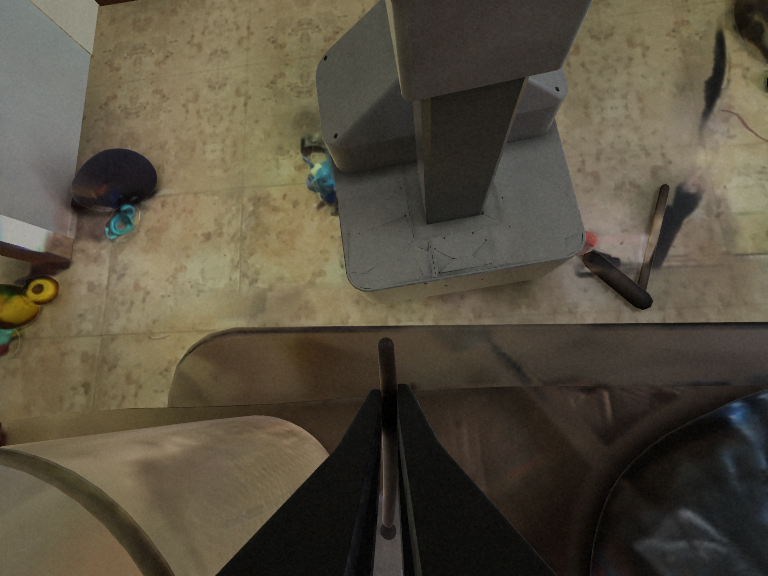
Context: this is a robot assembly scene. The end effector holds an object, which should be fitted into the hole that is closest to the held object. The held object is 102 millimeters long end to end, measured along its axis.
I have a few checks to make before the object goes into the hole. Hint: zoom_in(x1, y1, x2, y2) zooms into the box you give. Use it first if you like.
zoom_in(330, 470, 430, 570)
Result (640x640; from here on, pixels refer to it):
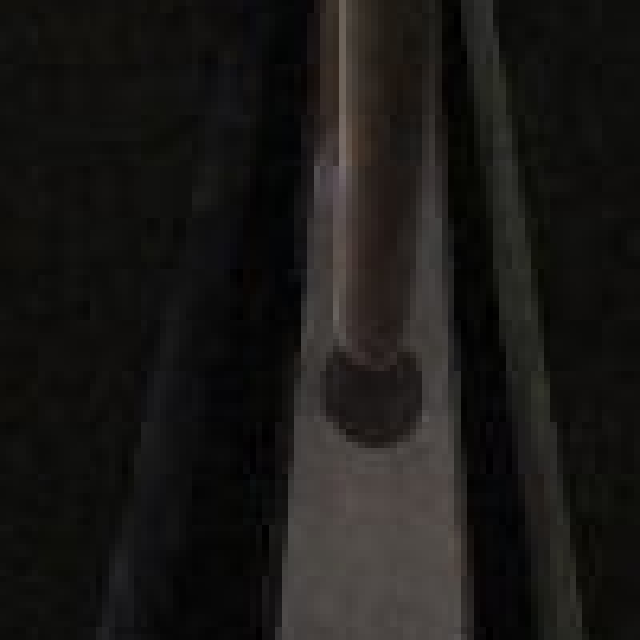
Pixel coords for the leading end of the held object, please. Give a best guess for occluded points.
x=373, y=341
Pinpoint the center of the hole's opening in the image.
x=373, y=390
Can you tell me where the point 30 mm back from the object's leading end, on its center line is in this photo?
x=370, y=96
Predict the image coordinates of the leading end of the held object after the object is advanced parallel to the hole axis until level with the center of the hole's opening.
x=377, y=421
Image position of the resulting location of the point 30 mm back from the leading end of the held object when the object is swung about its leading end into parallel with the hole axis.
x=363, y=107
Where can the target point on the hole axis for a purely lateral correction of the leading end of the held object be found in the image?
x=369, y=309
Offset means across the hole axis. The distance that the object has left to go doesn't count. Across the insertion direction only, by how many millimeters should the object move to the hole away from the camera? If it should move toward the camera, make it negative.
+1.9 mm
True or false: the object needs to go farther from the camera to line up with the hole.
True
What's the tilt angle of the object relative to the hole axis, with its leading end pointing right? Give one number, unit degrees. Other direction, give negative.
-0.7
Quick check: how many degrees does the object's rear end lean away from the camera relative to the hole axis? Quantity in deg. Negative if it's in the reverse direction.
1.1
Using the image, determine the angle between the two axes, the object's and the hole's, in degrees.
1.3°
